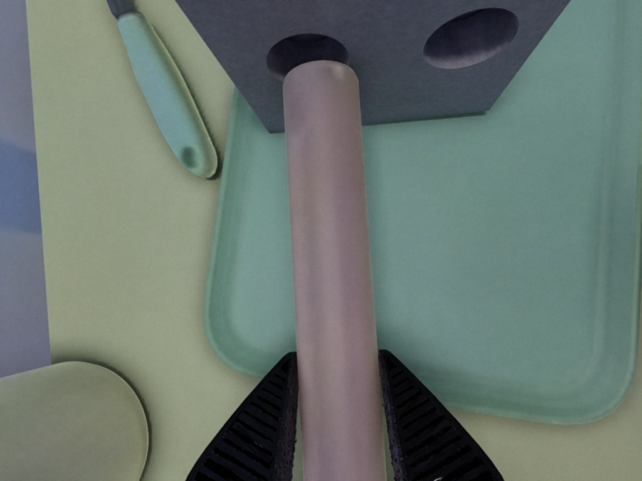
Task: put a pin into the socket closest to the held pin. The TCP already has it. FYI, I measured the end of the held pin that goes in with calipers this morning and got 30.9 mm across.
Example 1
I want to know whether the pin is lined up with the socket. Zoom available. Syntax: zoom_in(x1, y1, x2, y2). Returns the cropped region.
zoom_in(80, 0, 480, 400)
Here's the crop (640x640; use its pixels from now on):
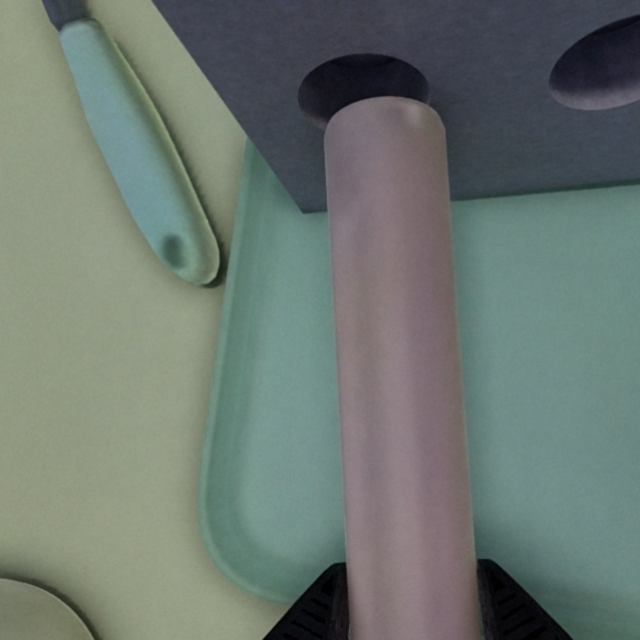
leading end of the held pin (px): (384, 128)
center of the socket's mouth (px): (364, 101)
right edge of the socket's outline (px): (432, 98)
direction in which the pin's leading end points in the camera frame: [-0.06, -1.00, 0.08]
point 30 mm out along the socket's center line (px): (370, 216)
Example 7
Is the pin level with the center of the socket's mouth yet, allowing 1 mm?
no
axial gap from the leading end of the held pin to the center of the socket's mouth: 7.5 mm
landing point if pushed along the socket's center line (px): (382, 100)
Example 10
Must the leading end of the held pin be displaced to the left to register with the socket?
yes
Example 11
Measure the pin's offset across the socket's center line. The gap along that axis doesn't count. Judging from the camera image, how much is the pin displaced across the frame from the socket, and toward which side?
4.5 mm toward the right
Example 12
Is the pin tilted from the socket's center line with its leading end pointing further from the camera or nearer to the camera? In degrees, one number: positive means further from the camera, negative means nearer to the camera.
-1.4
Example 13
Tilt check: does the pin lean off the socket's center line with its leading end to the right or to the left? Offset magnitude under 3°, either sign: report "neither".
neither
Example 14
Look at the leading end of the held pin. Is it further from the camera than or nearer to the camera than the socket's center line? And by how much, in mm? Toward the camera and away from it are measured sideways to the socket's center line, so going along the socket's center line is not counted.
0.1 mm nearer
